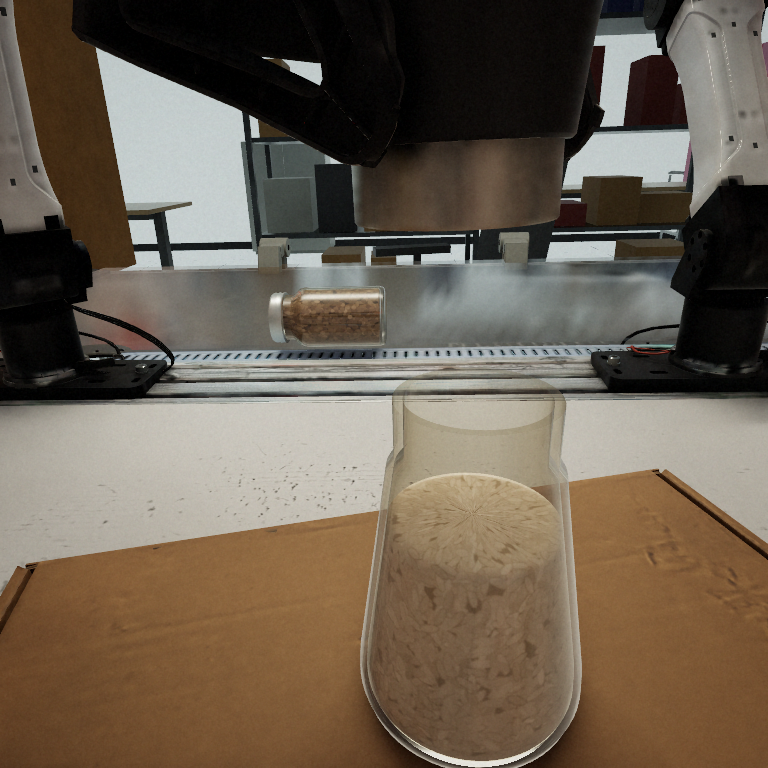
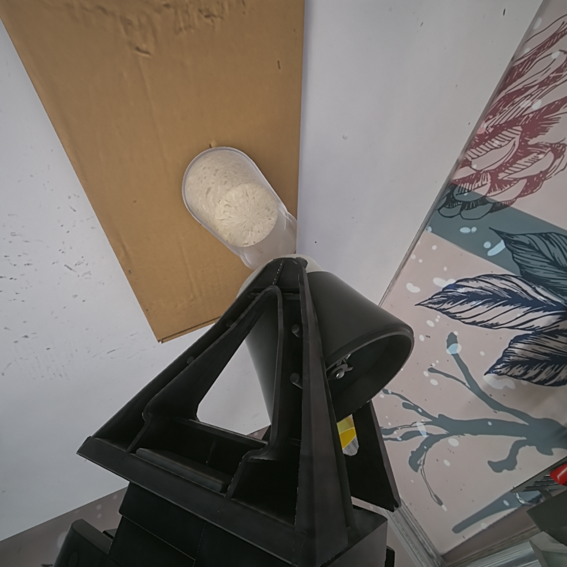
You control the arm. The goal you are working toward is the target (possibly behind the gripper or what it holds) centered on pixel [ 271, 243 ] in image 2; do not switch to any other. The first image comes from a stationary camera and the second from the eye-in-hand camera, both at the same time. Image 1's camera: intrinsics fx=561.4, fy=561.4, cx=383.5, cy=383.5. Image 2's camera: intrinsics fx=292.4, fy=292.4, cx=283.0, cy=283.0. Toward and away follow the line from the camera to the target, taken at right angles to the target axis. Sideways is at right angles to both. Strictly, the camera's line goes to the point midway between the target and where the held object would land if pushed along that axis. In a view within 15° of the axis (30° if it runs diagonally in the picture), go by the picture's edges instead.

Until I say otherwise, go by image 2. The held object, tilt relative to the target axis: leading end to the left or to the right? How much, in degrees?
1° right
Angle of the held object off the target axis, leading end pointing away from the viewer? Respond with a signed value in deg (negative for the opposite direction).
-1
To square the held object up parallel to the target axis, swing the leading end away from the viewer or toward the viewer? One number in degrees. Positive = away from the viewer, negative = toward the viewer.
1
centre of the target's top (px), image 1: [477, 396]
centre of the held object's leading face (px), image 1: [454, 219]
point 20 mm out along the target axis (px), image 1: [480, 313]
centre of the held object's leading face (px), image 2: [279, 293]
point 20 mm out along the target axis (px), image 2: [288, 261]
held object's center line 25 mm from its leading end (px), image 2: [306, 330]
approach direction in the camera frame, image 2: [-0.48, -0.59, 0.65]
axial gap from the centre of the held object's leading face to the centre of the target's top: 38.9 mm
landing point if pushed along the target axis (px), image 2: [247, 252]
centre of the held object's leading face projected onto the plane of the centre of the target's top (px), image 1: [452, 374]
